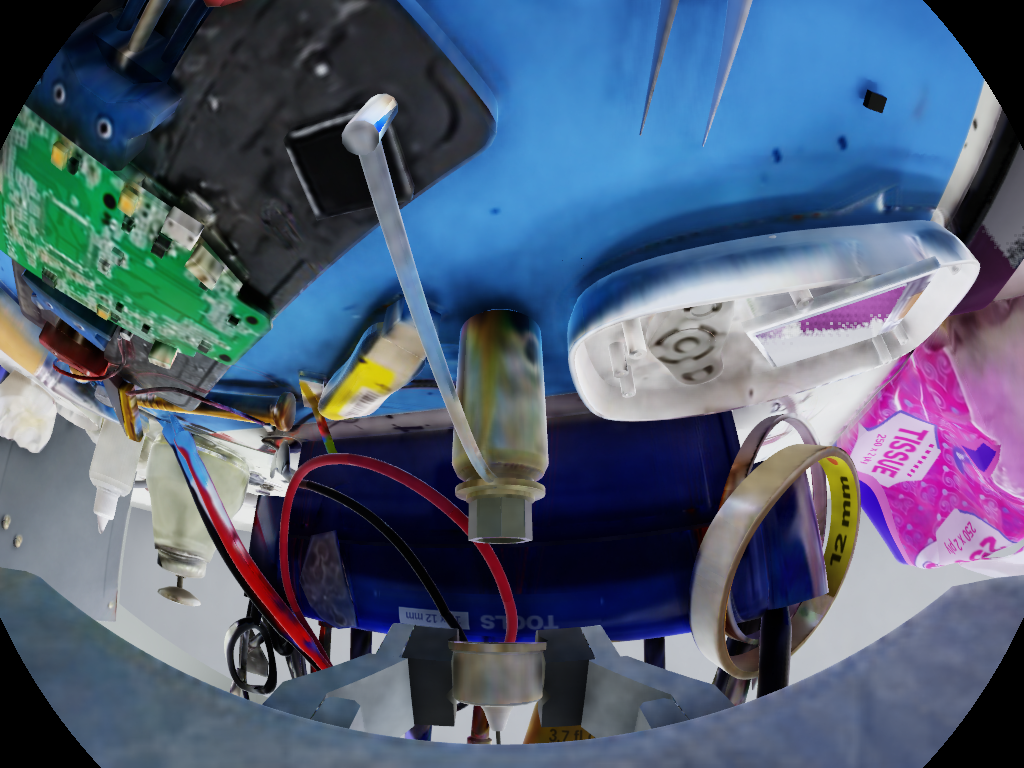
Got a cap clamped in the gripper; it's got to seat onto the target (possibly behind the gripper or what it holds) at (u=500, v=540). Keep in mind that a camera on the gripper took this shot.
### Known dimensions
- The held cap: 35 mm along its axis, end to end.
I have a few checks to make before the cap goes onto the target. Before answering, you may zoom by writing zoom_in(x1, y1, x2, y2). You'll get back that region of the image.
zoom_in(280, 418, 630, 768)
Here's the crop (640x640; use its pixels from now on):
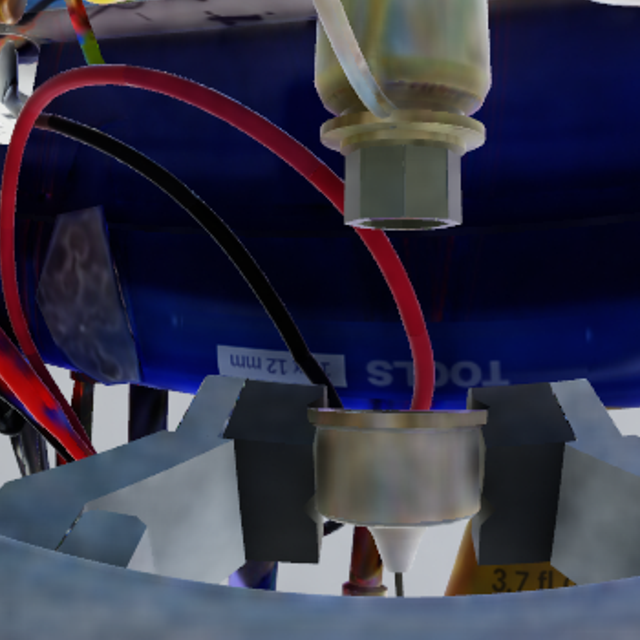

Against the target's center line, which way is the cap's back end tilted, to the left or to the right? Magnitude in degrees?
1° left

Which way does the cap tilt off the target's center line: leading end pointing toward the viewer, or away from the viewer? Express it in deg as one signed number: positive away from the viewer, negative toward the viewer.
+7

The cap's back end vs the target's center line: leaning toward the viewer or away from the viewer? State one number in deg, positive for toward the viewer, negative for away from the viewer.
+7
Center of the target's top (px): (403, 224)
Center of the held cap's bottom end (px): (397, 411)
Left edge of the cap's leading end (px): (308, 408)
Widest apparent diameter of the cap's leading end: 179 px
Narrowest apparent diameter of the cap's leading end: 5 px
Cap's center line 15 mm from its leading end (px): (397, 536)
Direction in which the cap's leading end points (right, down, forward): [-0.01, -0.80, 0.60]
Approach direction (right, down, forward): [-0.01, -0.87, 0.49]
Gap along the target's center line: 22 mm
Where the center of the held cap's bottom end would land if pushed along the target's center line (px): (396, 222)
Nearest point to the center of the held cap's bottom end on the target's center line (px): (404, 409)
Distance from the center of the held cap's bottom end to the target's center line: 2 mm
